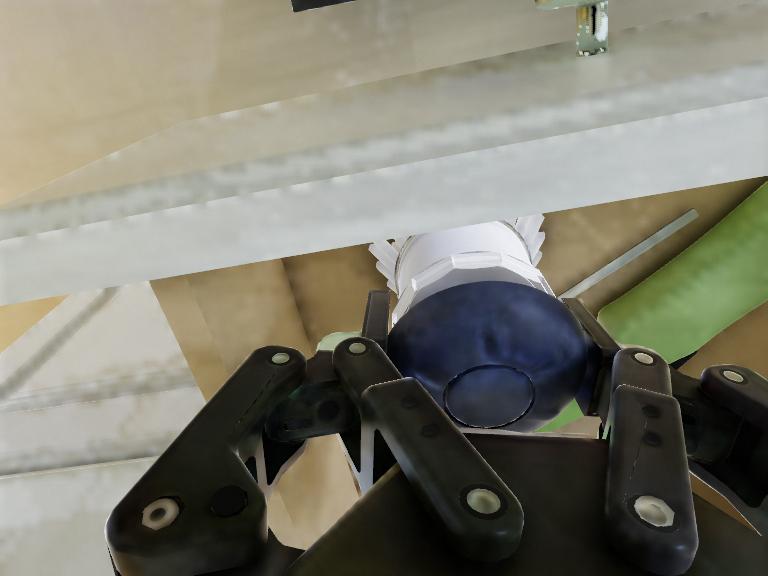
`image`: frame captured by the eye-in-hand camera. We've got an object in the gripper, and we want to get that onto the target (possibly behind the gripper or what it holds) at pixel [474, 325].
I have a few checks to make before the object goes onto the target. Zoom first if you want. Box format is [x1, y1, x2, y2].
[290, 120, 660, 490]
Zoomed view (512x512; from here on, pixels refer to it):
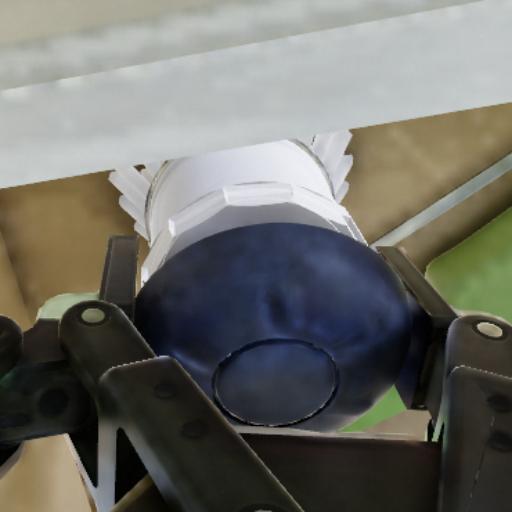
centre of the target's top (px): [255, 284]
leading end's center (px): [265, 336]
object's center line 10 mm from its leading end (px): [272, 371]
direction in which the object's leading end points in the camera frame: [0.02, -0.57, 0.82]
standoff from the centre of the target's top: 15 mm
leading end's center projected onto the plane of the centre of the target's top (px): [256, 296]
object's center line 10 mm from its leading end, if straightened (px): [272, 367]
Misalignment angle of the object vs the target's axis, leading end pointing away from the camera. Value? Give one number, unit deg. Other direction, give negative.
-6
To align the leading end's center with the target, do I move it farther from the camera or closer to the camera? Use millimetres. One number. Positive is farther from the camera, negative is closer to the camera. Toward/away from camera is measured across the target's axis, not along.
-3
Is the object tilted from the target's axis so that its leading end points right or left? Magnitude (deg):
1 deg right
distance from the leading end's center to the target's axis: 3 mm
